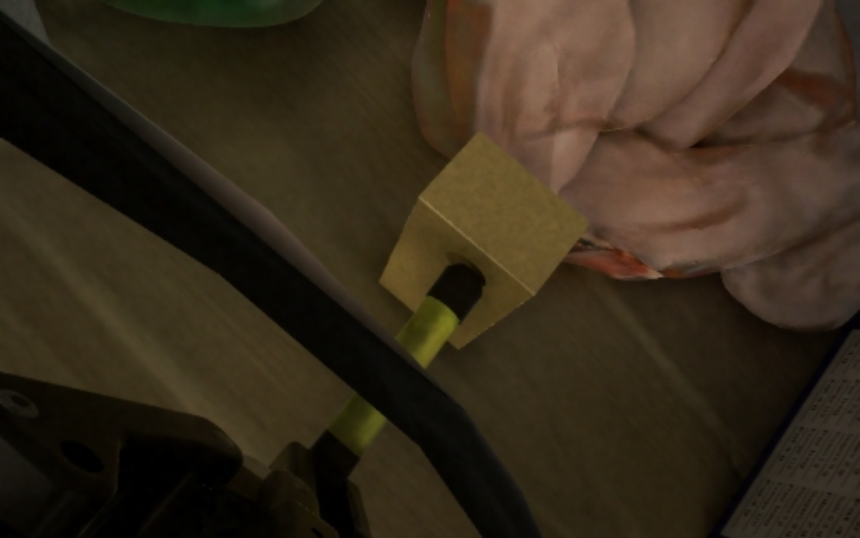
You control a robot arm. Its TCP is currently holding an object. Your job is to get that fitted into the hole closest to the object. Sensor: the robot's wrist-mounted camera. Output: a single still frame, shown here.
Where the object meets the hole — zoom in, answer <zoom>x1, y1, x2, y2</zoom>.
<zoom>350, 220, 520, 390</zoom>
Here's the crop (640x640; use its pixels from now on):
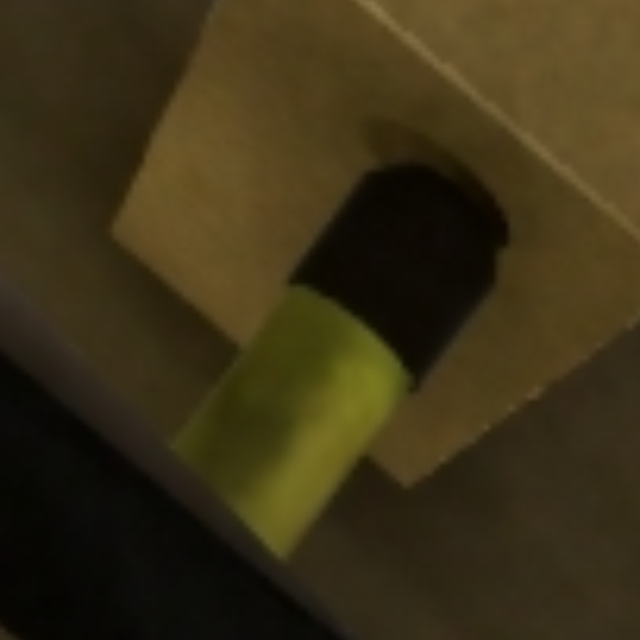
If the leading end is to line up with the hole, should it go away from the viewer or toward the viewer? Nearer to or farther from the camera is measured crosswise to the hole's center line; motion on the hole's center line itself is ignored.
away
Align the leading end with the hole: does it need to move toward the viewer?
no
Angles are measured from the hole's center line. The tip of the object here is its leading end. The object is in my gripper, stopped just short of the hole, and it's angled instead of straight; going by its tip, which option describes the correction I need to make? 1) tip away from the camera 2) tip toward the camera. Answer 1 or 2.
1
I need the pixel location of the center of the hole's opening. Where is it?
(435, 180)
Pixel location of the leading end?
(453, 200)
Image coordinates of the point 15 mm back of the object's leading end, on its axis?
(332, 345)
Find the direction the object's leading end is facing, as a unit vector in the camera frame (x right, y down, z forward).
[0.63, -0.73, 0.26]
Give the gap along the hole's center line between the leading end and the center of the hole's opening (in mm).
3.3
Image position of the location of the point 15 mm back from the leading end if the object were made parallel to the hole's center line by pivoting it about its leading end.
(336, 341)
